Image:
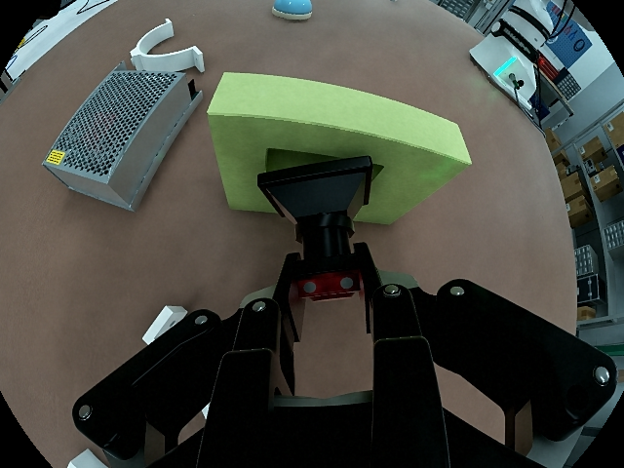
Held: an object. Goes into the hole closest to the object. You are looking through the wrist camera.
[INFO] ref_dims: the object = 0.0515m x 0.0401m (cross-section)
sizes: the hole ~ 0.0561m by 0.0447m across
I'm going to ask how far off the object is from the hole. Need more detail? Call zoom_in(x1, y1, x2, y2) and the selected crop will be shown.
zoom_in(200, 110, 480, 390)
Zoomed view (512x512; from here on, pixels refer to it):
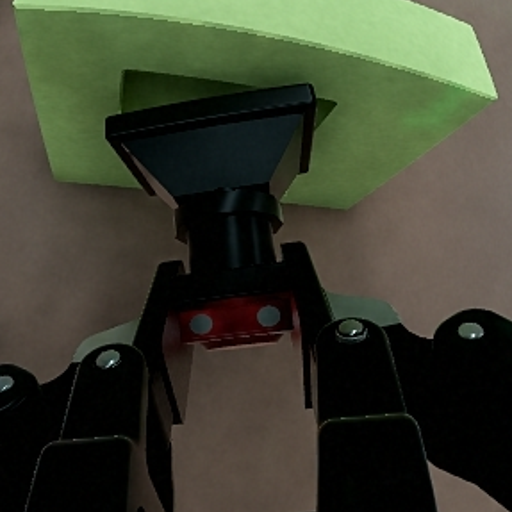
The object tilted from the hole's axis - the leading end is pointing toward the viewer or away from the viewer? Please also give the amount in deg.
0 degrees
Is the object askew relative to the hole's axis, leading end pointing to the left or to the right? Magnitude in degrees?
left, 7 degrees
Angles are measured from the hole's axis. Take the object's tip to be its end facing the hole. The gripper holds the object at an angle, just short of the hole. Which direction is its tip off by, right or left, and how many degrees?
Left, 7 degrees
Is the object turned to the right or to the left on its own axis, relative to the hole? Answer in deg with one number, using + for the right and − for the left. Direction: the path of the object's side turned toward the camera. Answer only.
-21
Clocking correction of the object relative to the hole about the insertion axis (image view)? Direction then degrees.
CW 21 deg
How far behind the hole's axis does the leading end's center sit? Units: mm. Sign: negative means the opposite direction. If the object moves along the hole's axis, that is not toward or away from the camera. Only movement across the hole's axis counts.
-3.0
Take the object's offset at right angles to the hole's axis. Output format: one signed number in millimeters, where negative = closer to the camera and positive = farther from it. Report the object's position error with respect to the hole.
-3.0
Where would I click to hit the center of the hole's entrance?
(216, 128)
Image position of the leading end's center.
(217, 135)
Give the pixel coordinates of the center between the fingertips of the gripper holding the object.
(236, 286)
